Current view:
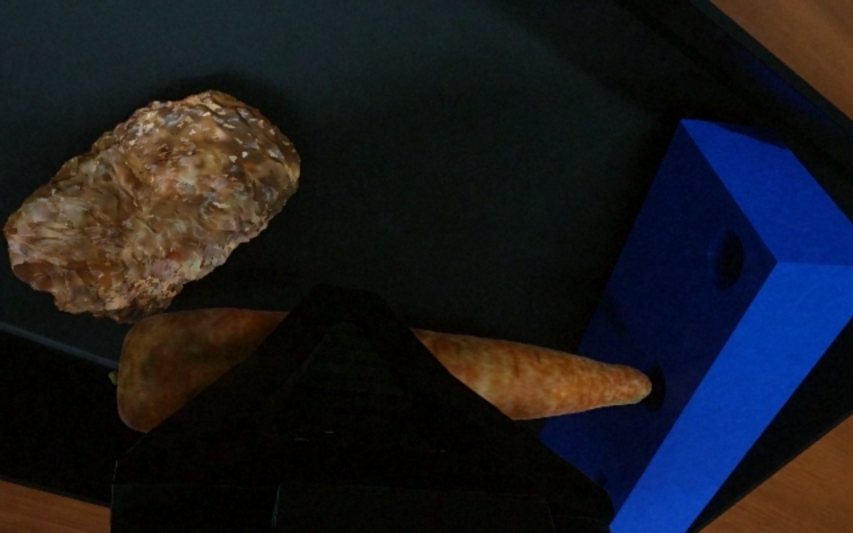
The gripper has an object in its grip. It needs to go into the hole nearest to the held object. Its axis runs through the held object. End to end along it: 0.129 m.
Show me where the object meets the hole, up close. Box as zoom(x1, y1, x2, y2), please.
zoom(510, 270, 710, 470)
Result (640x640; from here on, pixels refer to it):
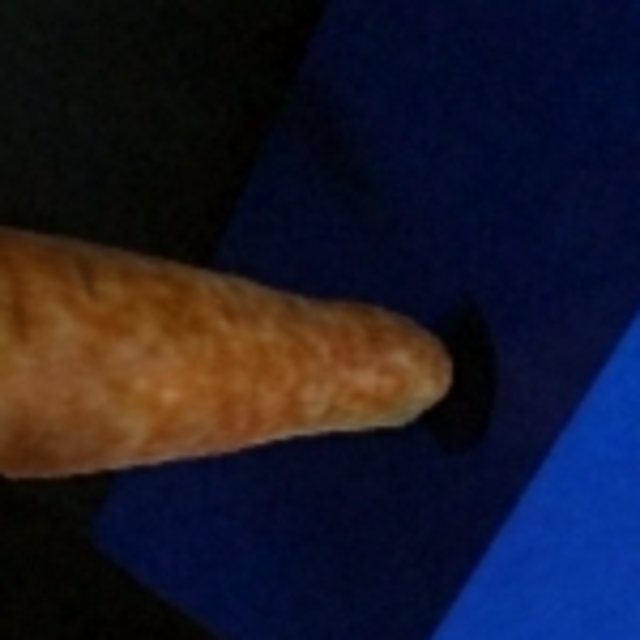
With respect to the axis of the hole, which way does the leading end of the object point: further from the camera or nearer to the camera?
further
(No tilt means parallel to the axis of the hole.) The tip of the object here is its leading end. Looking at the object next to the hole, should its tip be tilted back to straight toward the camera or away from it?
Its tip should be tilted back toward the camera.
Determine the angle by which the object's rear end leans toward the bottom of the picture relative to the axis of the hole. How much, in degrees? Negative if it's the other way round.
-0.4
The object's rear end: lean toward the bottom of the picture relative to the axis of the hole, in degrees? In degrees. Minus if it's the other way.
-0.4
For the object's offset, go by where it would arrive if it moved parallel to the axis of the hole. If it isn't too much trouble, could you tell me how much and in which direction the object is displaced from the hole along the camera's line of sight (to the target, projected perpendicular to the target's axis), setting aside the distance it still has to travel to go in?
1.7 mm toward the camera
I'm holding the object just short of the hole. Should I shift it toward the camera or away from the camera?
I should shift it away from the camera.
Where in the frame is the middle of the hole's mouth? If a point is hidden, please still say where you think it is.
(453, 369)
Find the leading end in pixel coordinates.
(447, 369)
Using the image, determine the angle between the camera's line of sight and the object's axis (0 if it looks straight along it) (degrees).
56.1°
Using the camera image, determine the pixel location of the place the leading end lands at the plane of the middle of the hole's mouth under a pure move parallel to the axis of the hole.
(463, 369)
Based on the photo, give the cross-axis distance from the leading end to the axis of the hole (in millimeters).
1.7 mm
